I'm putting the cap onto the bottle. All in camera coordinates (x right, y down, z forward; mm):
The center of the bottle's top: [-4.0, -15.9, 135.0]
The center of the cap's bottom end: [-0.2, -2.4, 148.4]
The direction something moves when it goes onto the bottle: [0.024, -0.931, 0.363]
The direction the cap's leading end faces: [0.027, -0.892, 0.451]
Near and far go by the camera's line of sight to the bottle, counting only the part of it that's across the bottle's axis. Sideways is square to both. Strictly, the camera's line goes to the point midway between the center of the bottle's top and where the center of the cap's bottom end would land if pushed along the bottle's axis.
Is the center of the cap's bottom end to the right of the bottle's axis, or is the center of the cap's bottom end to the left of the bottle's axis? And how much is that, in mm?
4 mm right
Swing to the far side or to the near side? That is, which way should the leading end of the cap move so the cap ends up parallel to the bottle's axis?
near side
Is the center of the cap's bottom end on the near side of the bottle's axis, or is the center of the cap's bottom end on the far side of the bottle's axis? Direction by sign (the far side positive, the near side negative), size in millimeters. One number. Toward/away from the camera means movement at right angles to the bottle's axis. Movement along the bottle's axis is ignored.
17
